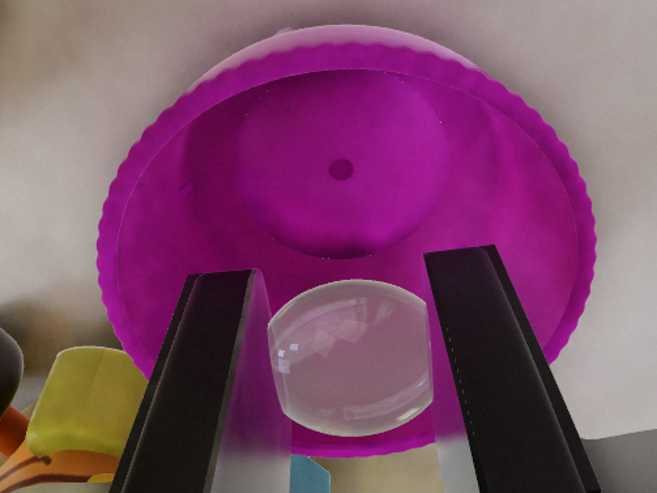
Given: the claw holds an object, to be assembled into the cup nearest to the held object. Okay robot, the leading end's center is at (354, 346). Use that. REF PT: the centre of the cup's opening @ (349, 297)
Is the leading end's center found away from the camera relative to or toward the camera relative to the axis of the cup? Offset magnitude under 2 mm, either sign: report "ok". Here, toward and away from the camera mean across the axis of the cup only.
ok

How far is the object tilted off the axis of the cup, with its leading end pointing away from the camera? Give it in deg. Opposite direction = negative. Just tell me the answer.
4

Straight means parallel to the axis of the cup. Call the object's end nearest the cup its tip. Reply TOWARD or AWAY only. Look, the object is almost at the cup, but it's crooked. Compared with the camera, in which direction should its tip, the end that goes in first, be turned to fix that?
TOWARD
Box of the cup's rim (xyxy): [116, 70, 579, 450]
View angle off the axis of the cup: 37°
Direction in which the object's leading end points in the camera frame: [0.00, -0.35, 0.94]
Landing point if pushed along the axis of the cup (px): (350, 299)
